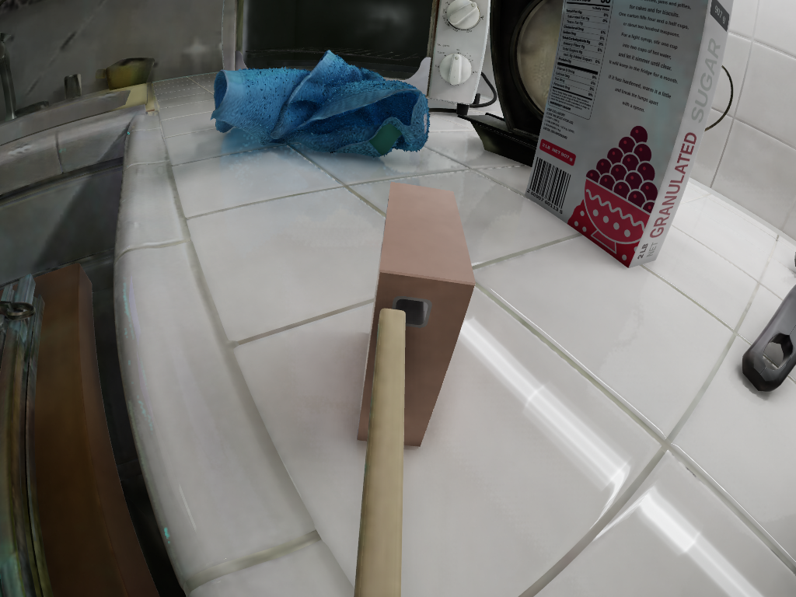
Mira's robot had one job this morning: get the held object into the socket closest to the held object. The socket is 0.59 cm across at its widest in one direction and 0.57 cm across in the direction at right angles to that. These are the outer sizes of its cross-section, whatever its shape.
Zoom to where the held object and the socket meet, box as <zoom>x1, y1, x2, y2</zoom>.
<zoom>220, 130, 610, 520</zoom>
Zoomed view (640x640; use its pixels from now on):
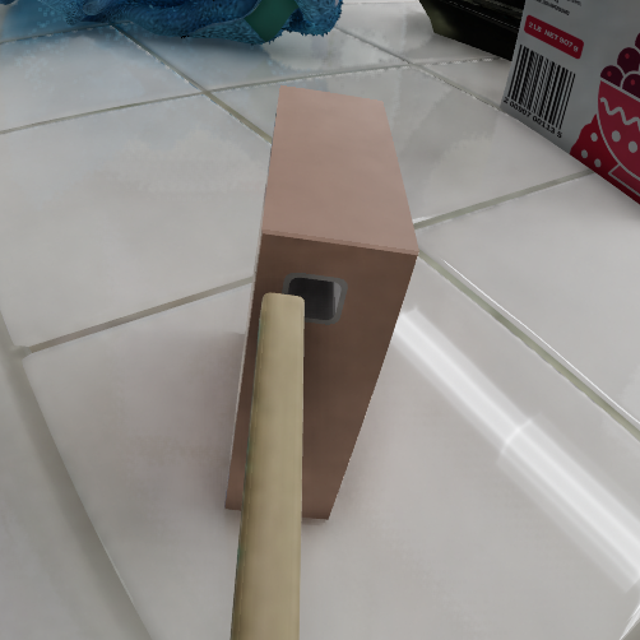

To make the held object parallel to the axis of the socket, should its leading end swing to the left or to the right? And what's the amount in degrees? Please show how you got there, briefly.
Leading end at [281, 309]
30 mm back along its center line: [264, 622]
If it were straight, that would be at [262, 620]
The difference has a component of 2.4 px to the right
At about 16.24 px/mm, that's 2.4 / 16.24 = 0.1 mm
Its back end leans asin(0.1 / 30) = 0° that way
Answer: 0°

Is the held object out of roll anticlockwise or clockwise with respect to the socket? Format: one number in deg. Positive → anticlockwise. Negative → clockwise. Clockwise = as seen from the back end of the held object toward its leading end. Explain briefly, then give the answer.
Across its leading end, its midline runs from [261, 306] to [302, 312]
Matched to the socket, that would run from [261, 306] to [302, 312]
So it's rolled about 0°
Answer: 0

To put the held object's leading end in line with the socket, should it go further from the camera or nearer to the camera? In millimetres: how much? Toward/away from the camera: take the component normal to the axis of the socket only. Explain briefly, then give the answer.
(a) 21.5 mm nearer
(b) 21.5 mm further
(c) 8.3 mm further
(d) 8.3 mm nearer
Leading end at [281, 309], socket at [312, 299]
Gap along the axis ≈ 11.9 mm
Pushed straight in, it lands at [286, 238]
Its miss has a component of 60.4 px nearer to the camera
Scale that way ≈ 7.29 px/mm
Offset = 60.4 / 7.29 = 8.3 mm
Answer: c

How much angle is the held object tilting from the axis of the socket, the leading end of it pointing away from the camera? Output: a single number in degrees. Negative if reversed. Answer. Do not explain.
-1

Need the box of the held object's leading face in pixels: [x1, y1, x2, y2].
[258, 291, 305, 326]

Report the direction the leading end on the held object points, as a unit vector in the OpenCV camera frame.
[0.02, -0.61, 0.79]

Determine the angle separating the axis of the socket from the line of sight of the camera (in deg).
39
